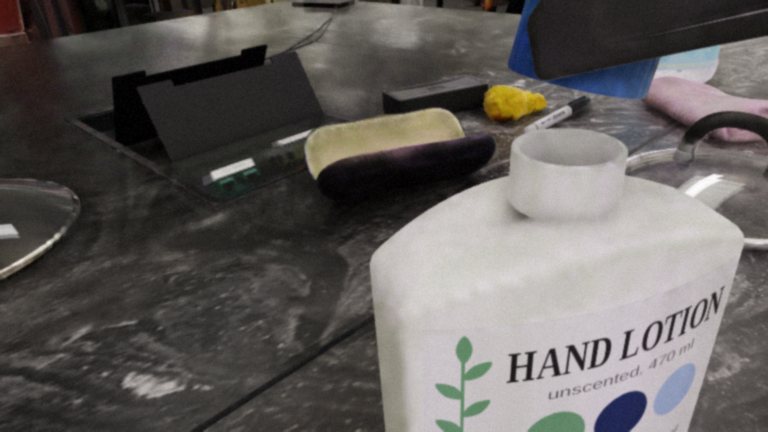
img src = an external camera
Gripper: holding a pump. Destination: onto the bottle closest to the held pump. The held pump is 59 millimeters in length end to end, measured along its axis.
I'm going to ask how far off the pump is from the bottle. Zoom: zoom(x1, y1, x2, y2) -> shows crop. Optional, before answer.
zoom(490, 0, 700, 210)
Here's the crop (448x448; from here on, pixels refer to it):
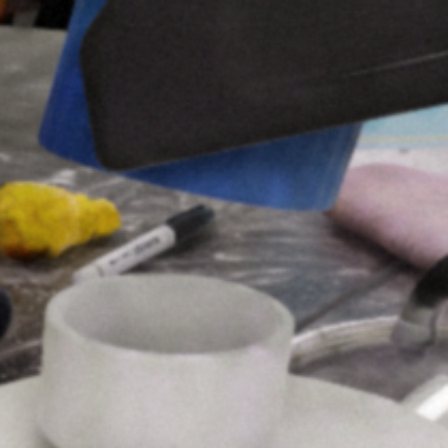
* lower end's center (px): (179, 175)
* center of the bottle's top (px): (167, 312)
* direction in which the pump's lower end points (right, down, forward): [-0.18, 0.91, 0.38]
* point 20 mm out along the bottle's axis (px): (186, 128)
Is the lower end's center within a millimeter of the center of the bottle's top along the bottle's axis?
no
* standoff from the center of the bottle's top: 15.7 mm
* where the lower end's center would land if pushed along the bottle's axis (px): (164, 317)
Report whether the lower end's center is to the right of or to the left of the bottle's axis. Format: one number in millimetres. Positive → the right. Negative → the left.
-0.2
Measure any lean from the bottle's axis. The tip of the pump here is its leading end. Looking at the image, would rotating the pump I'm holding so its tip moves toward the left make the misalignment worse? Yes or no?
Yes
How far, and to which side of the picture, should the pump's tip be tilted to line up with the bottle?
11° to the right
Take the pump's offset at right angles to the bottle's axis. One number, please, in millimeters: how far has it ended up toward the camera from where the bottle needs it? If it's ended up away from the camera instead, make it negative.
+1.8 mm
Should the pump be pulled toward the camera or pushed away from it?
pushed
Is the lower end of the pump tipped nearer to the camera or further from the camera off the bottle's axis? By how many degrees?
nearer, 9°
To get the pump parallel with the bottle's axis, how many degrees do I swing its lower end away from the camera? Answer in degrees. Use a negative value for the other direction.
9
